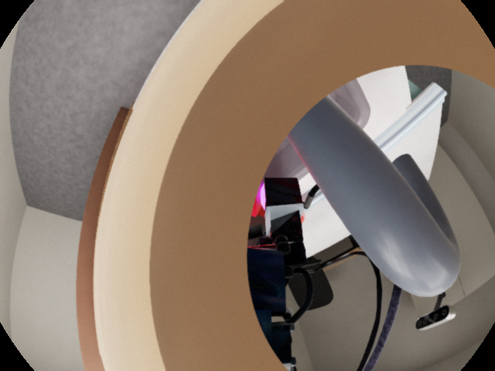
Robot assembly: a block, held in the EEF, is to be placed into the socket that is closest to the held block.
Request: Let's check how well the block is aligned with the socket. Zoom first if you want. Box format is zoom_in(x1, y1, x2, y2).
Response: zoom_in(200, 170, 300, 270)
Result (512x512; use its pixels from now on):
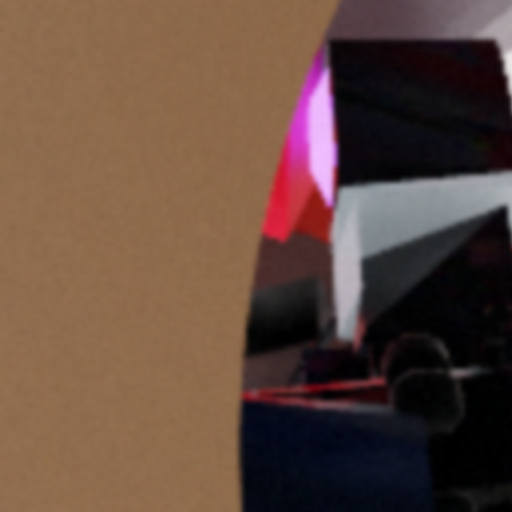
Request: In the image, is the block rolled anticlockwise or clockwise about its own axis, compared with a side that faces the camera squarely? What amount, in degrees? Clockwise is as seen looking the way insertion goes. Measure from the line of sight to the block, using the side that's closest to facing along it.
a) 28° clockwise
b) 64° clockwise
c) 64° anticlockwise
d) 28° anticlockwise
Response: a
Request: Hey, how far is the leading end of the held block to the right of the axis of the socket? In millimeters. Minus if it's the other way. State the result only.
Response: -4.8
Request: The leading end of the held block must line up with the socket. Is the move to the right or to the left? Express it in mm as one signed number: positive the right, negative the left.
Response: 4.8
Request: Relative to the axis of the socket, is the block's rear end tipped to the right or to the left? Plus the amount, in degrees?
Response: 1° right
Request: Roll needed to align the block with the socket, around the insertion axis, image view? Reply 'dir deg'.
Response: ccw 38
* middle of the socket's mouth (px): (275, 317)
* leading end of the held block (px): (241, 189)
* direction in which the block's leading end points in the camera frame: [0.03, 0.57, 0.82]
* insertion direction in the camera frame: [0.05, 0.58, 0.82]
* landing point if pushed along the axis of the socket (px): (256, 317)
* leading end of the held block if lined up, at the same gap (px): (267, 188)
